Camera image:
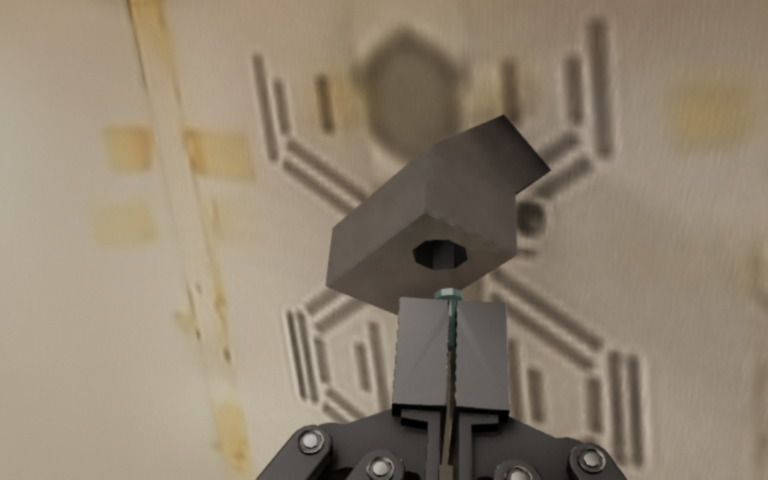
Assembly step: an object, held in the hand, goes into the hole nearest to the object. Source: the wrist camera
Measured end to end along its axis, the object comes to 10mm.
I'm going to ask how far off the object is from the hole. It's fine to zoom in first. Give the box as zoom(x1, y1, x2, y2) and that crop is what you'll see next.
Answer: zoom(390, 210, 560, 380)
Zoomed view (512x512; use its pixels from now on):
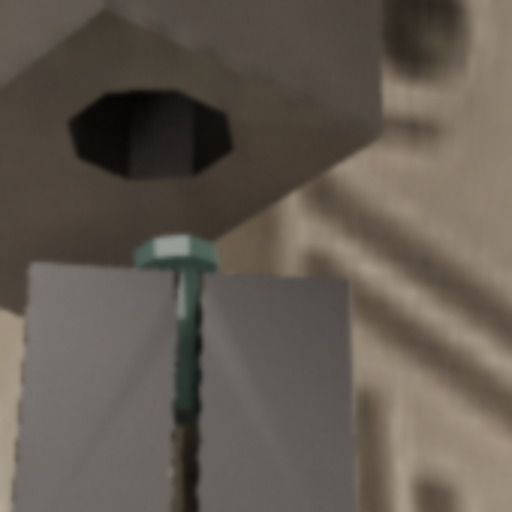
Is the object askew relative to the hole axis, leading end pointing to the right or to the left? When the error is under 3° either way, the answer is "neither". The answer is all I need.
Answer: left
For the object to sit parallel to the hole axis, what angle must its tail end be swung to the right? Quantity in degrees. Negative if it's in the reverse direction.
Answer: -4
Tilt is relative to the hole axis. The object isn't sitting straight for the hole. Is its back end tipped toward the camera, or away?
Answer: Away
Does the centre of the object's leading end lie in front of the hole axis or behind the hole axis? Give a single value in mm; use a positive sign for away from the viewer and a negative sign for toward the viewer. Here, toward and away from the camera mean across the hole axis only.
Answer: 0
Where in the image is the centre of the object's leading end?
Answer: (175, 247)
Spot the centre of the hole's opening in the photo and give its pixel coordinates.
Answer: (150, 136)
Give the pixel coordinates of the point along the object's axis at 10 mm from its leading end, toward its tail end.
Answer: (184, 417)
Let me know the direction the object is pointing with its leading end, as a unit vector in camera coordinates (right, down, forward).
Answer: [0.00, -0.87, 0.50]
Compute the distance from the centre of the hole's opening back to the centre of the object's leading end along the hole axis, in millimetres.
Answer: 7
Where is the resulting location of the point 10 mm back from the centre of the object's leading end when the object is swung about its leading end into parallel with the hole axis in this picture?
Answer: (171, 410)
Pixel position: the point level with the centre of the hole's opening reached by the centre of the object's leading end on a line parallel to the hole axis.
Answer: (178, 139)
